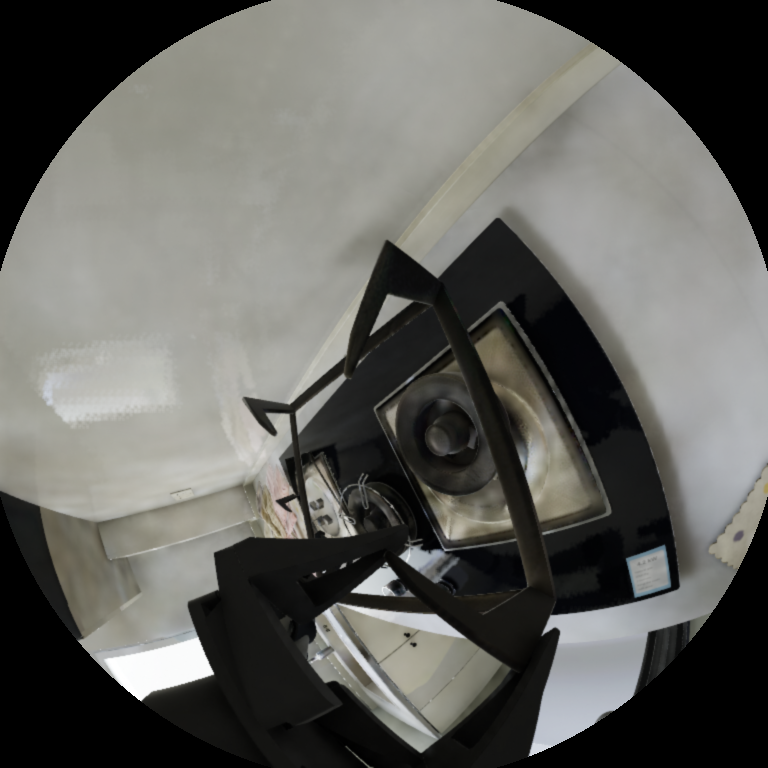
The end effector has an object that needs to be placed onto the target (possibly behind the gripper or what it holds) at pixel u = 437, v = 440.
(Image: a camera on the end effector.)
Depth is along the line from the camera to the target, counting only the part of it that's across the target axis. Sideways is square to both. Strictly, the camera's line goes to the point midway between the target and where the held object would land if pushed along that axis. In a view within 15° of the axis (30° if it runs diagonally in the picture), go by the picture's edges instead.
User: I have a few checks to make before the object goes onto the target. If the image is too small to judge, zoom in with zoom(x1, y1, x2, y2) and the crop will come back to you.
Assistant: zoom(90, 170, 560, 640)
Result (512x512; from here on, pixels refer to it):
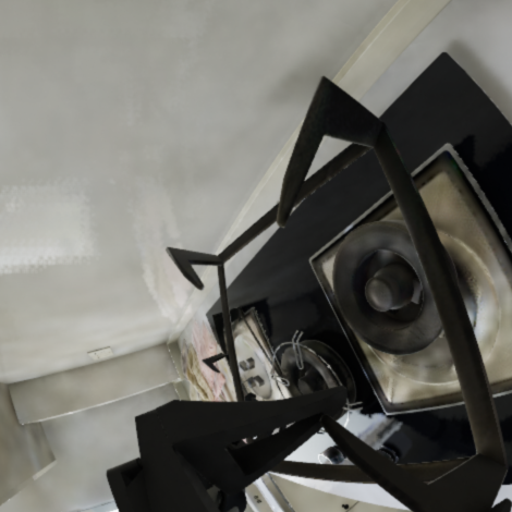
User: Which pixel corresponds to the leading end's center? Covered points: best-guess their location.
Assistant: (306, 334)
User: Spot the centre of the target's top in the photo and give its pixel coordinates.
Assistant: (378, 294)
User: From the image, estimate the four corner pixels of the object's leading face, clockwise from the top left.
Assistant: (216, 256), (383, 120), (509, 472), (253, 468)
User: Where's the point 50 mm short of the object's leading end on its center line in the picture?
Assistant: (246, 338)
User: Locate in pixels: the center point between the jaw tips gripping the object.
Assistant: (419, 450)
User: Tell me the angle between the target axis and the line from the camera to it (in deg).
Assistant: 40°
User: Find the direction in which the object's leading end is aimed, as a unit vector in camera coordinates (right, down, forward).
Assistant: [0.68, 0.18, 0.71]
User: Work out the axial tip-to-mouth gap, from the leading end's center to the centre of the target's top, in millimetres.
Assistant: 80.8 mm
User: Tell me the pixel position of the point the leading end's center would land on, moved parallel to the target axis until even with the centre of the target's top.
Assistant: (374, 300)
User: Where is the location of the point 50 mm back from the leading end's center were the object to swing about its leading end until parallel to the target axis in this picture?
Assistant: (246, 362)
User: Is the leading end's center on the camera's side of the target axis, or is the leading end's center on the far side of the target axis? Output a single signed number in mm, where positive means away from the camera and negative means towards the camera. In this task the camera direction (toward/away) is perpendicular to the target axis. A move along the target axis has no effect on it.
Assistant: 6.4
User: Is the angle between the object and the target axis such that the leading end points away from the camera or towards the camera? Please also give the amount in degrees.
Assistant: away, 12°
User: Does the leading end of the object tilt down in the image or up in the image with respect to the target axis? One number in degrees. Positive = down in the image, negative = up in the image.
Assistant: 15
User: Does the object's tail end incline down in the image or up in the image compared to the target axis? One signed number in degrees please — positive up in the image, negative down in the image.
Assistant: 15
